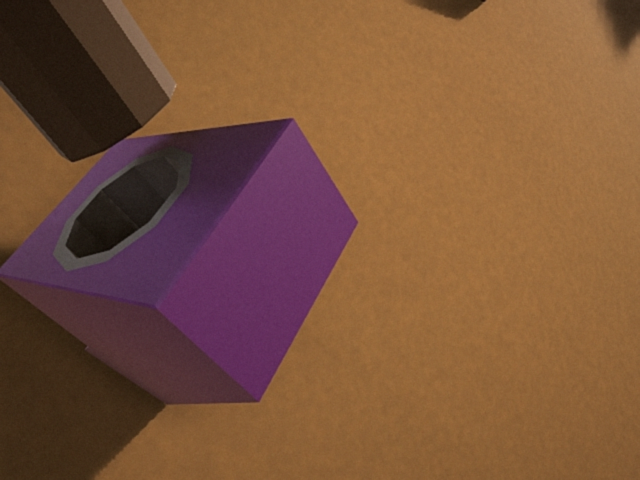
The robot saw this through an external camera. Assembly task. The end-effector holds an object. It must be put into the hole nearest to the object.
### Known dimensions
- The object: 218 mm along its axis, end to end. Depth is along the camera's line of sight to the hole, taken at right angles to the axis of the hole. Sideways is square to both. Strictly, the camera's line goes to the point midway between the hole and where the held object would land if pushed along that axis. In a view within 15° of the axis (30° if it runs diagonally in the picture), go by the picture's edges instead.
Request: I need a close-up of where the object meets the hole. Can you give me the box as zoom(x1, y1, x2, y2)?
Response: zoom(0, 0, 380, 380)
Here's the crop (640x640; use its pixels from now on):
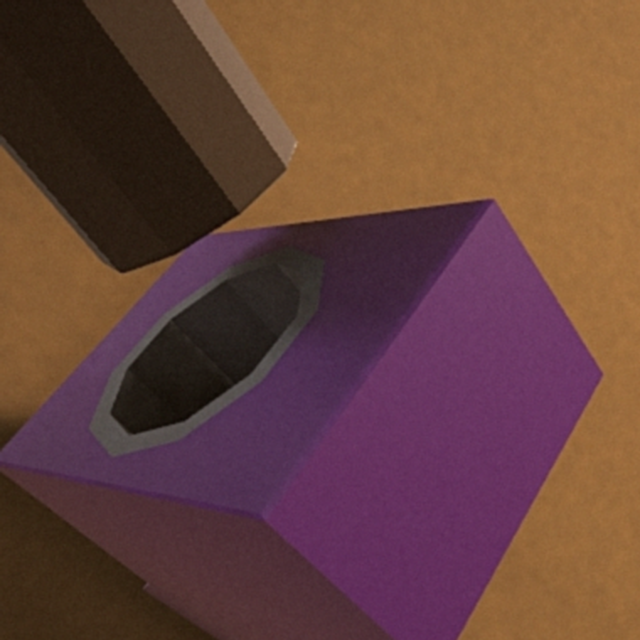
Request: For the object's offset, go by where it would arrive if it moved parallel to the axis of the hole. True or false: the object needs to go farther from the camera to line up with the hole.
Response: False
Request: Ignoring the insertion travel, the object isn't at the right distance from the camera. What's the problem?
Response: It's too far from the camera.
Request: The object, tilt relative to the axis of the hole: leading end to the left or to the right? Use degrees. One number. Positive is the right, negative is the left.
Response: -4
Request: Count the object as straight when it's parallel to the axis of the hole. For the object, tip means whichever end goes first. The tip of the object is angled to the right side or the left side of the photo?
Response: It is angled to the left side.
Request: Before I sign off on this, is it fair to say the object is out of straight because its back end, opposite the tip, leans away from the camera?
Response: Yes
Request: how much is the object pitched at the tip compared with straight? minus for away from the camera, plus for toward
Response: +3°
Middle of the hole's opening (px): (207, 343)
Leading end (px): (202, 204)
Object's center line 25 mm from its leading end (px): (93, 60)
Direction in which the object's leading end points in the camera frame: [0.43, 0.71, 0.55]
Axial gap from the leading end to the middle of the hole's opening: 14.9 mm
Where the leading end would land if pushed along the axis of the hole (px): (262, 273)
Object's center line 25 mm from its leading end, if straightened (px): (85, 68)
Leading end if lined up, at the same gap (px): (140, 274)
